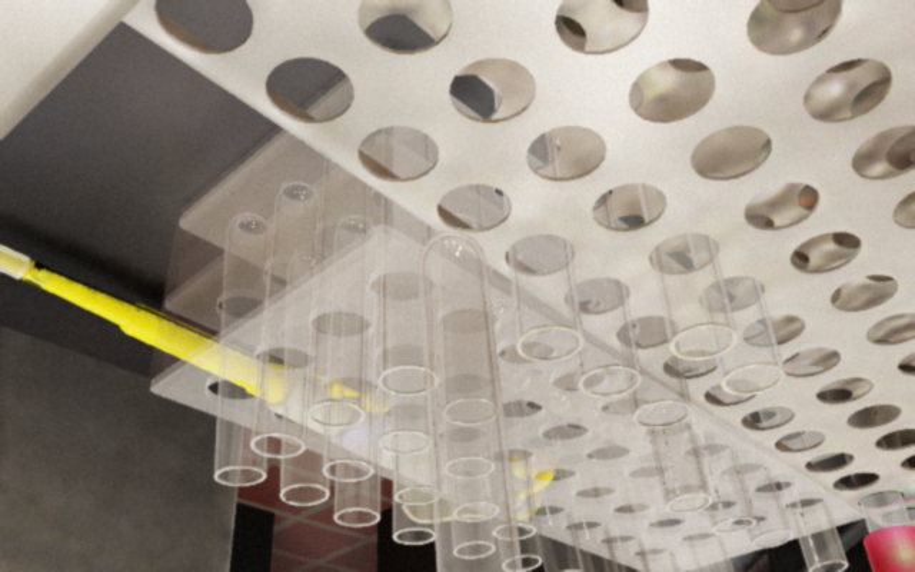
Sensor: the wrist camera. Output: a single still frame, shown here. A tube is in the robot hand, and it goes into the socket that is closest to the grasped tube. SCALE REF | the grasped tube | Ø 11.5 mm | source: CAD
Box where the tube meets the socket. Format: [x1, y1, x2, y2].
[260, 170, 600, 510]
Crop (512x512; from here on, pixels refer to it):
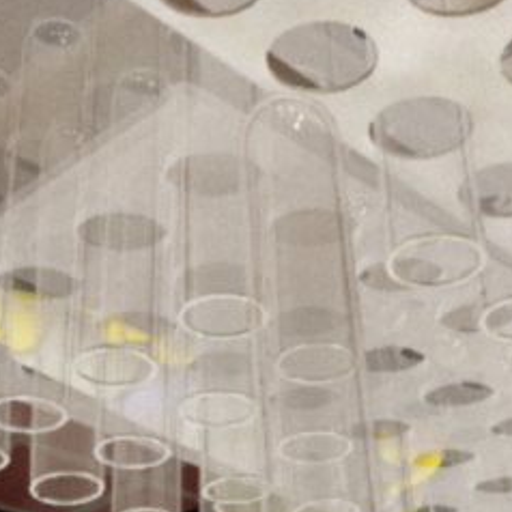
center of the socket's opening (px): (322, 58)
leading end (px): (284, 102)
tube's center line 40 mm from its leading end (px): (314, 423)
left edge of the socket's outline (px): (265, 61)
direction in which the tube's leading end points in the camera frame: [-0.08, -0.81, 0.58]
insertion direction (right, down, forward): [-0.04, -0.81, 0.58]
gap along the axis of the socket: 3 mm
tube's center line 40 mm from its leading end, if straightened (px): (298, 424)
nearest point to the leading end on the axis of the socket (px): (323, 81)
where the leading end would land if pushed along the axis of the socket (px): (283, 79)
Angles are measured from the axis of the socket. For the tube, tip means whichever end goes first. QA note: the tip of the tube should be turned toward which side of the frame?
Right
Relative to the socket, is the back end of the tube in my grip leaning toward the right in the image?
Yes
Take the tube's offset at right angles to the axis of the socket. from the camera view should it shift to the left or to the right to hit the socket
to the right
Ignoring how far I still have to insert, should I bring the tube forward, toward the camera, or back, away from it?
I should bring it forward.
